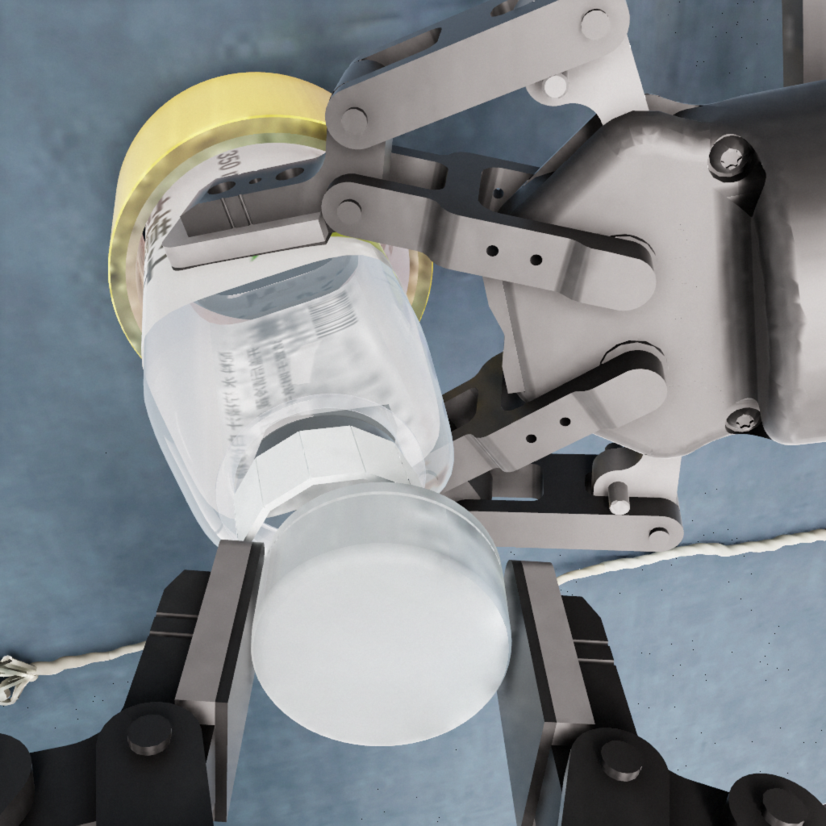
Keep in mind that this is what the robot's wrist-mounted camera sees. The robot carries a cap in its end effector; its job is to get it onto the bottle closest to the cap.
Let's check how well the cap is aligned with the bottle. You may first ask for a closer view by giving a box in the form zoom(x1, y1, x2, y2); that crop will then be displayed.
zoom(210, 320, 630, 740)
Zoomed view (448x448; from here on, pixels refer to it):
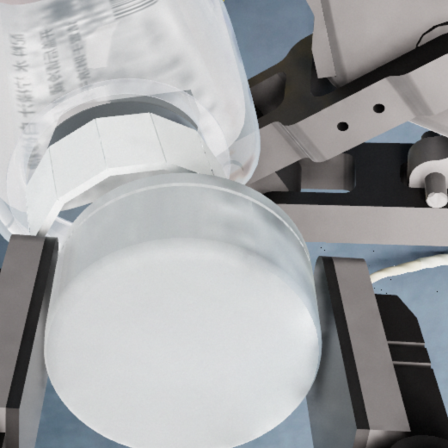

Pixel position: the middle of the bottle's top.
(139, 251)

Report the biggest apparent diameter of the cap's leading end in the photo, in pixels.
257

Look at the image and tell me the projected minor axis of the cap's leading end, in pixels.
203

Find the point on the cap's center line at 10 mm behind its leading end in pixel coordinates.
(183, 322)

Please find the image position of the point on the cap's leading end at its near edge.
(157, 173)

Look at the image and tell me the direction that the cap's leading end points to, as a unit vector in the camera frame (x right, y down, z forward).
[-0.03, -0.48, 0.88]

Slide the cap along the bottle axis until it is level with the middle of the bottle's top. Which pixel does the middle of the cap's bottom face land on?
(176, 256)

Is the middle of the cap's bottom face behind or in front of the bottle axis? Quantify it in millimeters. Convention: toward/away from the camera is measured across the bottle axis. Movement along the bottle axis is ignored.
3.0 mm behind

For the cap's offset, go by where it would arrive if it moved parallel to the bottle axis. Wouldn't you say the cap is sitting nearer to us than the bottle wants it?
No

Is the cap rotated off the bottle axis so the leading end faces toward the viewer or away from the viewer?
away

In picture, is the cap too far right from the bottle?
Yes

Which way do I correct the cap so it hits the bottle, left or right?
left

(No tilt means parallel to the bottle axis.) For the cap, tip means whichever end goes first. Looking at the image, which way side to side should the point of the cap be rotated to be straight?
Left

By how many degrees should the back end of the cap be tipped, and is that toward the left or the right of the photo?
11°, toward the right.
